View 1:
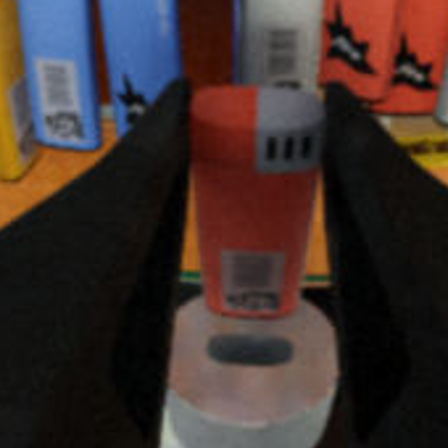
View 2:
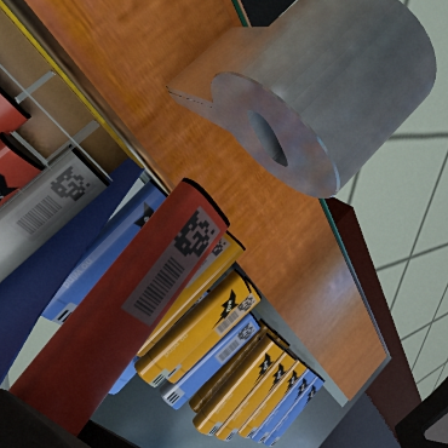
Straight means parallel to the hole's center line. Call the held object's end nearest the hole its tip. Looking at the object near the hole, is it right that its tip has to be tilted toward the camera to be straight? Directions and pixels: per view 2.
Yes
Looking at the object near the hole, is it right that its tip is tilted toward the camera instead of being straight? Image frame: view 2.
No
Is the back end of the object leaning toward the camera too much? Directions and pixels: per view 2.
Yes
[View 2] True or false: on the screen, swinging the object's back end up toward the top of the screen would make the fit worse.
False
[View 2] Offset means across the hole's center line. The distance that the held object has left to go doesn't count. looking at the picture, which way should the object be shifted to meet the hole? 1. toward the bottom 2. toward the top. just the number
2
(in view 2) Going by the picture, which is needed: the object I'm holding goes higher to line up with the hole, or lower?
higher
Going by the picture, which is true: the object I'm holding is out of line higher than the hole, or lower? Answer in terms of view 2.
lower
